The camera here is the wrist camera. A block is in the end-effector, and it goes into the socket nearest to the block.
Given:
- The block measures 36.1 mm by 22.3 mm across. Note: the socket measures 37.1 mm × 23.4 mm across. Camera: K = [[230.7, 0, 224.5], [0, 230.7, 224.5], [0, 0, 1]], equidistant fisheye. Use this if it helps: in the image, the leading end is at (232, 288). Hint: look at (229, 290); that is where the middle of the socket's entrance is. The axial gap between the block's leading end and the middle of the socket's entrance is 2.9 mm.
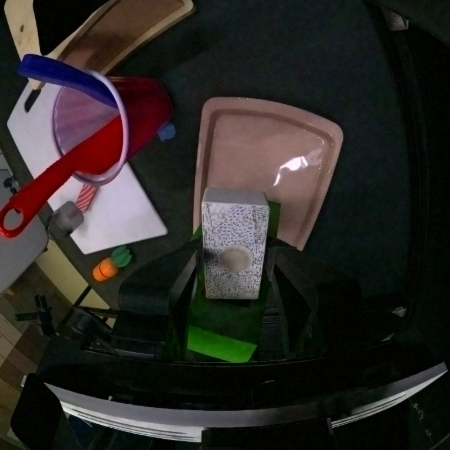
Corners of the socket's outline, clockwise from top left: (210, 272), (256, 284), (250, 309), (200, 295)
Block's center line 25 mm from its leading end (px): (233, 262)
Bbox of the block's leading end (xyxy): [206, 277, 257, 299]
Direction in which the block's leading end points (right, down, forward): [-0.01, 0.86, 0.50]
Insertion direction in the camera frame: [-0.10, 0.79, 0.61]
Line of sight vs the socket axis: 36.7°
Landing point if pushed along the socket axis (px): (231, 290)
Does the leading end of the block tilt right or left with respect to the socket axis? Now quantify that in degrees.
6.5° right
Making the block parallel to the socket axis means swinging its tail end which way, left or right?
Right
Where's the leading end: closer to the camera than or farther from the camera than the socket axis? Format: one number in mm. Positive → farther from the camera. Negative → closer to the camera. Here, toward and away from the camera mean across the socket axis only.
0
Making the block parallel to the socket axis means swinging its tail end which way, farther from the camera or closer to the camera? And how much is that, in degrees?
6.5° closer
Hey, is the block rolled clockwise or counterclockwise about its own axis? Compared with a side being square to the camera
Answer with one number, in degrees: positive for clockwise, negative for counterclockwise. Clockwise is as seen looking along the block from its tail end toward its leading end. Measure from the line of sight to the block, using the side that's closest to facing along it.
-1.5
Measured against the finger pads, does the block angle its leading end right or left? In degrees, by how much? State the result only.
1.0° right
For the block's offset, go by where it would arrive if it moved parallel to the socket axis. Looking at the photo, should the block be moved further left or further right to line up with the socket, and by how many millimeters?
Further left, 2 mm
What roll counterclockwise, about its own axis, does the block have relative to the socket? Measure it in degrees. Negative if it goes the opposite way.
+13.4
